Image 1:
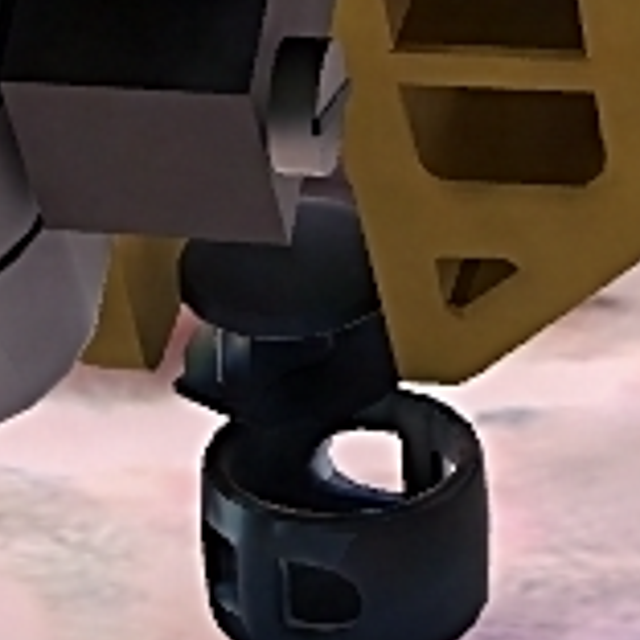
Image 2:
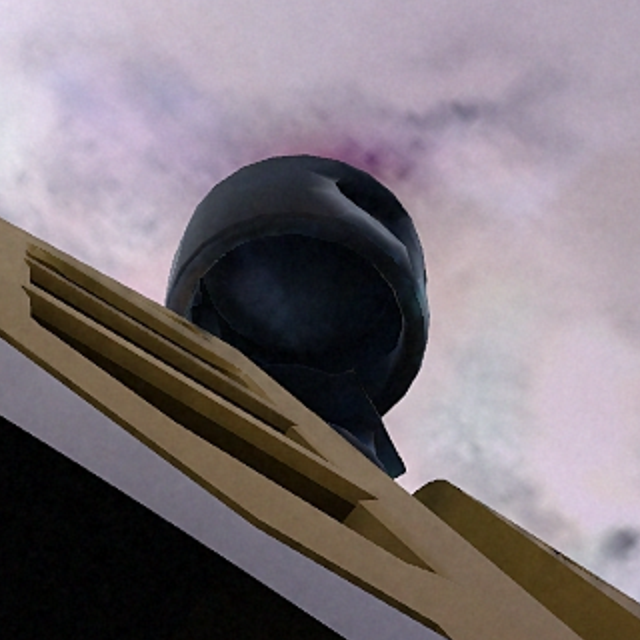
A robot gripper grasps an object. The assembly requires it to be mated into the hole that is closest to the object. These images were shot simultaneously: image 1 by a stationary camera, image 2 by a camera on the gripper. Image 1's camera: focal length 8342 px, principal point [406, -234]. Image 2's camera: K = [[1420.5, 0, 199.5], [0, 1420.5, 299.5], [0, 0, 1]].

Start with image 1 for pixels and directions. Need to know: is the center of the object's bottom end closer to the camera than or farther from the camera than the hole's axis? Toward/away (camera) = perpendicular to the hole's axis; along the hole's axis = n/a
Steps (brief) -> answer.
Image 1: leading end at [297, 365], hole at [341, 450]
Image 2: leading end at [284, 456], hole at [293, 337]
Let g be the gap along the axis, d the offset away from image 1's camera, and s the offset to the right in image 1
s ≈ -2.3 mm
In image 1 it looks 5.1 mm out along the axis: 0.86 g + 0.51 d = 5.1
In image 2 it looks 7.5 mm out along the axis: 0.48 g + 0.84 d - 0.24 s = 7.5
Solving: g = 1.6 mm, d = 7.4 mm
So: farther
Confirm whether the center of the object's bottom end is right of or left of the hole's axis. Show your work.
Leading end at [297, 365], hole at [341, 450]
Gap along the axis ≈ 1.5 mm
Pushed straight in, it lands at [298, 387]
Its miss has a component of 39.8 px left
Scale that way ≈ 17.35 px/mm
Offset = 39.8 / 17.35 = 2.3 mm
So: left
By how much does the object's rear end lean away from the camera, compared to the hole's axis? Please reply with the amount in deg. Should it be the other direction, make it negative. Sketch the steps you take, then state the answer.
Leading end at [297, 365]
10 mm back along its center line: [285, 220]
If it were straight, that would be at [288, 214]
The difference has a component of 5.4 px closer to the camera
At about 8.54 px/mm, that's 5.4 / 8.54 = 0.6 mm
Its rear end leans asin(0.6 / 10) = 3° that way, so its leading end points farther from the camera
So: -3
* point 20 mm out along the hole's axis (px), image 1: [325, 144]
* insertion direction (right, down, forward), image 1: [0.04, 0.90, 0.44]
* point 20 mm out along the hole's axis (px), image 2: [273, 535]
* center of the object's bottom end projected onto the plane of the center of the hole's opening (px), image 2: [285, 443]
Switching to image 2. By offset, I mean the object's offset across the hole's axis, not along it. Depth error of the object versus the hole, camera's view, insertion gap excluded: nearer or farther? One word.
farther
